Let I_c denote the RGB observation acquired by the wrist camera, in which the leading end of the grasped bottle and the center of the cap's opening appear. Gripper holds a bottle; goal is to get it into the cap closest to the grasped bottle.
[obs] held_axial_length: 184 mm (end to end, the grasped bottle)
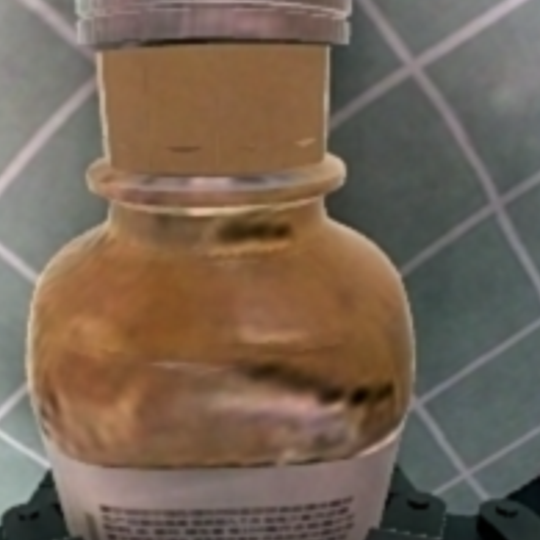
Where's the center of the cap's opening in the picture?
(213,37)
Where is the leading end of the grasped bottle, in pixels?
(212,43)
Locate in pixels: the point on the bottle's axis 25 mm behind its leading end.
(216,193)
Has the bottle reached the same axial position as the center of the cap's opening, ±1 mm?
yes
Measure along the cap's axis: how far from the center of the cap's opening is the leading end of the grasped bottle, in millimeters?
0.9 mm
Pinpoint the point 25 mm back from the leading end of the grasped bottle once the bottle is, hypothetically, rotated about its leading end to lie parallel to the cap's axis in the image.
(212,192)
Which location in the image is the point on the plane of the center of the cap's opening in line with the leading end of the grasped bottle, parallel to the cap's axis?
(212,37)
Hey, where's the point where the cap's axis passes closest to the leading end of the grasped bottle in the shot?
(213,43)
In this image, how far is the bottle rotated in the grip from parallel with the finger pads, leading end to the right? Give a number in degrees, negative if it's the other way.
0
